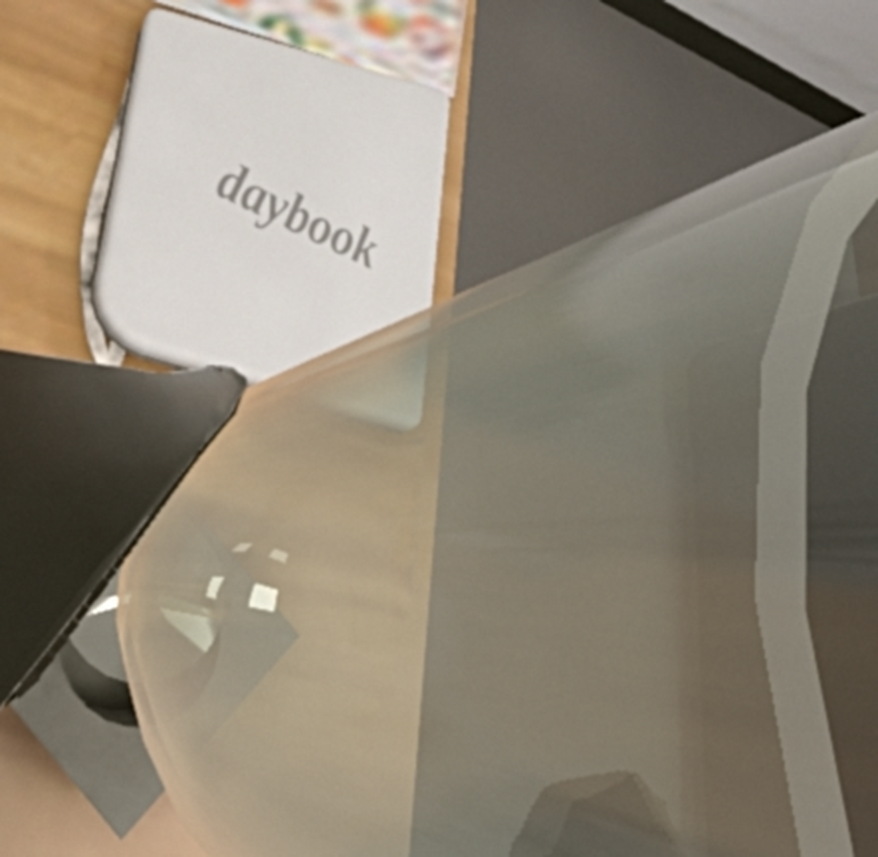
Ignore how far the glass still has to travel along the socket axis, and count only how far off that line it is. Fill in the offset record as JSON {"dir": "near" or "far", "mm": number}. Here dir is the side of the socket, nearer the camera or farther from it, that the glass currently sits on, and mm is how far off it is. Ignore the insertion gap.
{"dir": "near", "mm": 6}

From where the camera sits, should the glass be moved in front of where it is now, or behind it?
behind

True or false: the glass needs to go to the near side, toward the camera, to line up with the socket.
False

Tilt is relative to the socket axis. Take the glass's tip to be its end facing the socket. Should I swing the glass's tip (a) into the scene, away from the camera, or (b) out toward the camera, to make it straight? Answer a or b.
b

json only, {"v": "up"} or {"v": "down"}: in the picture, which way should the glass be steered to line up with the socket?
{"v": "down"}
